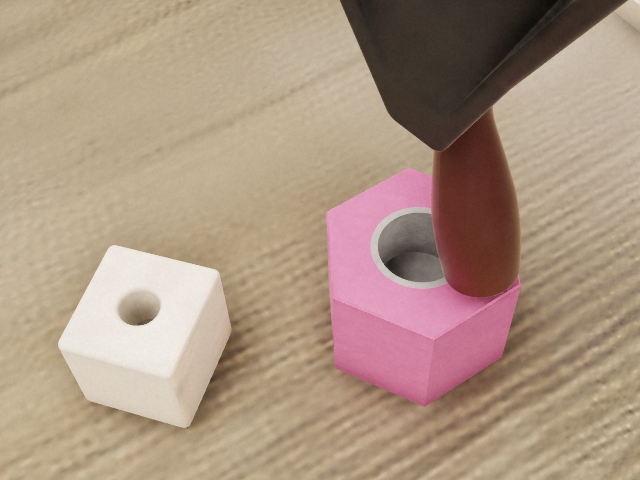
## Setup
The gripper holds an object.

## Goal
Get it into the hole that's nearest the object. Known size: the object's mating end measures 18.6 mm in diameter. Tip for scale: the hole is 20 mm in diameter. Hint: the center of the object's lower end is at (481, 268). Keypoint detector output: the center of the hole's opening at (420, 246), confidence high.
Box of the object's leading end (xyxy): [442, 239, 520, 299]
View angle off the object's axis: 39°
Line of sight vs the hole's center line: 36°
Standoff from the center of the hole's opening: 1.5 mm
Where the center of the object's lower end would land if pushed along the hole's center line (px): (480, 272)
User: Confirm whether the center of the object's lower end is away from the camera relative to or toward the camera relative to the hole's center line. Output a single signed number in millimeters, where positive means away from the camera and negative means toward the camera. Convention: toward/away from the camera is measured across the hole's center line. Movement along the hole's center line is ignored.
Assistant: -4.8
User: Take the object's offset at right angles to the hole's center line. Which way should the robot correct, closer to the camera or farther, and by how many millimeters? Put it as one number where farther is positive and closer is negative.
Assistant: +4.8 mm
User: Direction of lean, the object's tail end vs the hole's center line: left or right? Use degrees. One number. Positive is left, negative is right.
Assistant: +10
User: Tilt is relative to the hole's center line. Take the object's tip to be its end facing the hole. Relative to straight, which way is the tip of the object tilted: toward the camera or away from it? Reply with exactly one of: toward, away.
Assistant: toward
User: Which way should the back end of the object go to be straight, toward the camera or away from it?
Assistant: Toward the camera, by 3°.
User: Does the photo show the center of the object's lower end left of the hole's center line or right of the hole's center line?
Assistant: Right
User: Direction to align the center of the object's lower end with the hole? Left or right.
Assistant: Left
